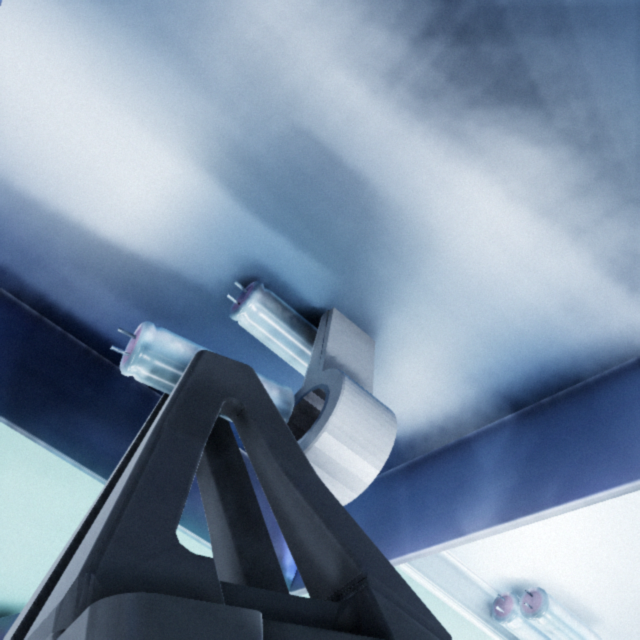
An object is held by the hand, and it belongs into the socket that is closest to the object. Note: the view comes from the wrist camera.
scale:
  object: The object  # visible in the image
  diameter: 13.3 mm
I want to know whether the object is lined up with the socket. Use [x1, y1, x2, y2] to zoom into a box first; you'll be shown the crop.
[110, 230, 380, 500]
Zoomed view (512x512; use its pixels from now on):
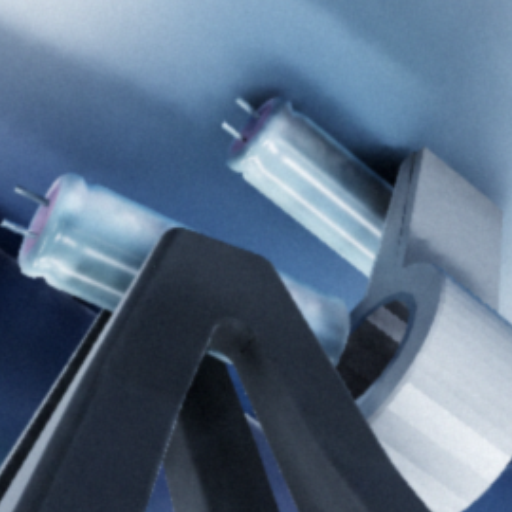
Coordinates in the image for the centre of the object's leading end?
(325, 348)
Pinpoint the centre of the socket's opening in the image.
(364, 354)
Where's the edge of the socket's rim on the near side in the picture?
(385, 369)
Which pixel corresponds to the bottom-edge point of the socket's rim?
(324, 409)
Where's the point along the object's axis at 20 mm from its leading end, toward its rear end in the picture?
(191, 287)
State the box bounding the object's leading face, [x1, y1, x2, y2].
[297, 301, 353, 397]
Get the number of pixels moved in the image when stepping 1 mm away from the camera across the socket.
2.9
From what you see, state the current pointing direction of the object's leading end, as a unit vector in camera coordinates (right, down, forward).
[0.82, 0.43, 0.37]
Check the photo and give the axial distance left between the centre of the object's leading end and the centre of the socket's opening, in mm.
1.7
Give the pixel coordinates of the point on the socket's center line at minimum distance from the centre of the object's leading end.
(354, 347)
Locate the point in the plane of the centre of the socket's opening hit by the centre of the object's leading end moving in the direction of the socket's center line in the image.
(334, 355)
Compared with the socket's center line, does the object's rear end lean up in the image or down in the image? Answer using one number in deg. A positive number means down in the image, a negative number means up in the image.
11
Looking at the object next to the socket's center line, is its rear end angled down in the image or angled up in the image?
down
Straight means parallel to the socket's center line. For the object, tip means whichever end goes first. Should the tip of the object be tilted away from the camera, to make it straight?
No
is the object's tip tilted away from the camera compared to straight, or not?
yes
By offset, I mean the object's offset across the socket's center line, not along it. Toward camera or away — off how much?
8.5 mm away from the camera.
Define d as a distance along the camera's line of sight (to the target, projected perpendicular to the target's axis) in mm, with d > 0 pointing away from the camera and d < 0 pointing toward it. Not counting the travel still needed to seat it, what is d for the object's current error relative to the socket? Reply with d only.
8.5
